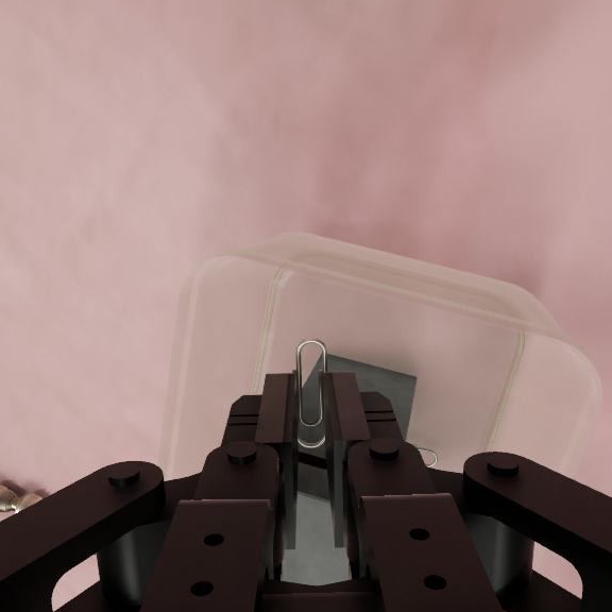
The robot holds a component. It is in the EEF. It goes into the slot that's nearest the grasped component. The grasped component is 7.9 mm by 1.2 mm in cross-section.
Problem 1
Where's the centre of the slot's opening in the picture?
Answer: (306, 458)
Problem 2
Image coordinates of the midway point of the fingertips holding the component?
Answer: (311, 425)
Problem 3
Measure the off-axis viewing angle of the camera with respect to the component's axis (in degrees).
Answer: 57 degrees
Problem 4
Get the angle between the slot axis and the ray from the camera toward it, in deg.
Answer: 58 degrees
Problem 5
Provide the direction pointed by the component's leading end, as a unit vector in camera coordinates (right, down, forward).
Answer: [0.02, 0.92, 0.39]
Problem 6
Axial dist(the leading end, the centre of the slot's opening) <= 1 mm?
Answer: no
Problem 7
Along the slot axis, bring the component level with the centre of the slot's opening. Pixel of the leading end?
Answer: (306, 470)
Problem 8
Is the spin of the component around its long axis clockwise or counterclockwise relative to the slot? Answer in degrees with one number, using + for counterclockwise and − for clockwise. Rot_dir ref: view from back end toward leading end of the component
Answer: +16
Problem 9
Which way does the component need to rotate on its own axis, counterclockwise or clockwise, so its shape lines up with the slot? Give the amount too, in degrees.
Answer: clockwise, 16 degrees
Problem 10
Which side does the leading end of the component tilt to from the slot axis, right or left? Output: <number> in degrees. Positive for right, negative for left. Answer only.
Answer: +11
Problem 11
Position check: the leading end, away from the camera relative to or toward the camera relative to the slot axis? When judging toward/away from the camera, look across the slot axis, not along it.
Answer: toward
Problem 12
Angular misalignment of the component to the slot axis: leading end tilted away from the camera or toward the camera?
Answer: away
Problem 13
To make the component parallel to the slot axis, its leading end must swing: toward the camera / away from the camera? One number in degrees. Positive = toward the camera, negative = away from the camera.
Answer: +3
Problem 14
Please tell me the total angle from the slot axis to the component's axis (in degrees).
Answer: 12 degrees
